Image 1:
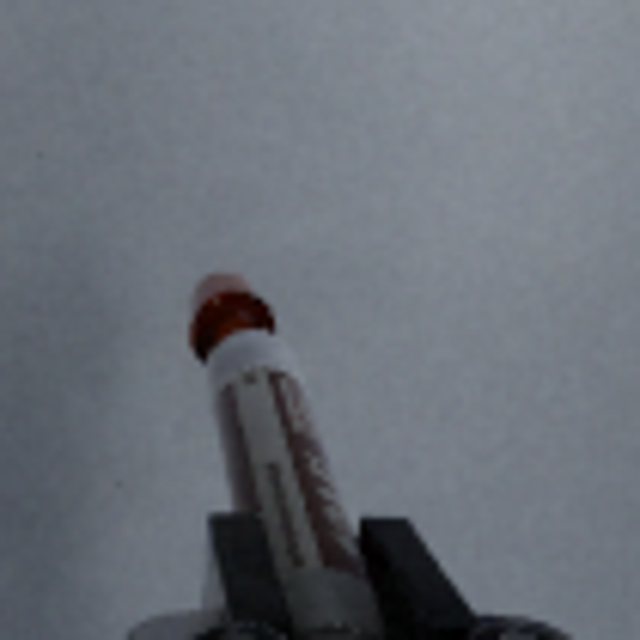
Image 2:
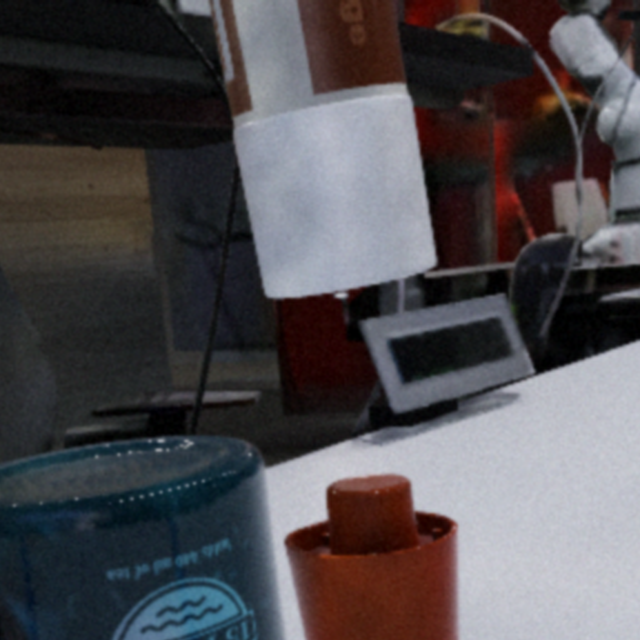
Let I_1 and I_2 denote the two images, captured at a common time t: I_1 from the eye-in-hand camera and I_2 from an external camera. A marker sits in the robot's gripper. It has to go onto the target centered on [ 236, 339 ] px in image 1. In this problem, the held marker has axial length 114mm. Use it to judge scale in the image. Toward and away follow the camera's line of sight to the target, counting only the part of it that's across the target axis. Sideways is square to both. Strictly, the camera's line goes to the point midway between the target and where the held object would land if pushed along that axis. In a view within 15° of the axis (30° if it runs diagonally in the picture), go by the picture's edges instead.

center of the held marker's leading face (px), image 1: (250, 371)
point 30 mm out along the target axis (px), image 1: (255, 388)
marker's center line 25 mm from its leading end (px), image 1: (266, 430)
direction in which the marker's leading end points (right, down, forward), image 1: [-0.03, -0.49, 0.87]
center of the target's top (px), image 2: (367, 482)
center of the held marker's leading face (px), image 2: (351, 281)
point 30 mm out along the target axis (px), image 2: (338, 191)
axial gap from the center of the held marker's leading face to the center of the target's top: 21.0 mm
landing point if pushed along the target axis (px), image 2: (371, 481)
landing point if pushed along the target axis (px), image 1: (237, 338)
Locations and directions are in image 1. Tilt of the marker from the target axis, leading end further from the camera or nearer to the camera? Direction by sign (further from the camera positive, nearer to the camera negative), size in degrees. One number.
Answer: -5
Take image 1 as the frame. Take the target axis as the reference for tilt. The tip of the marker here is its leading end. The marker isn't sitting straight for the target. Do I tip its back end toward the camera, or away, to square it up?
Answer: Toward
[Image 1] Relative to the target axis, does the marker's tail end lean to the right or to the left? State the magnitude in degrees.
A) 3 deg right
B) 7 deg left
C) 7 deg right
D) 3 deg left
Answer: D
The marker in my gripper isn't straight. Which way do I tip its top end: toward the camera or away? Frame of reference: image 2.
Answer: Away from the camera.
